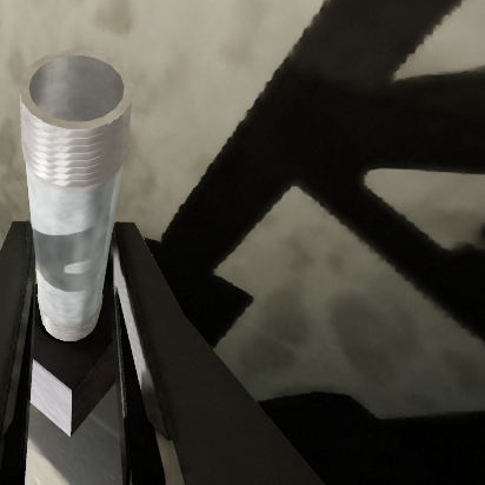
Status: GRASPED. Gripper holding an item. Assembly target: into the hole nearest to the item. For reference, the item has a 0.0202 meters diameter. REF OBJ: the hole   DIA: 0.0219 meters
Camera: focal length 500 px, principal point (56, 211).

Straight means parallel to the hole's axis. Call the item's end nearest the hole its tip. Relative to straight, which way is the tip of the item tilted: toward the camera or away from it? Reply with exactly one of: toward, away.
away
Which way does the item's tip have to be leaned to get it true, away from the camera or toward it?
Toward
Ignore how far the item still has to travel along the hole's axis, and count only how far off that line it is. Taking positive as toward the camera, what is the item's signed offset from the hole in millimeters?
+1.6 mm
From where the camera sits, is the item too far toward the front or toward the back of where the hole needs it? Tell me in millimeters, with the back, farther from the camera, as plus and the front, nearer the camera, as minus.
-1.6 mm
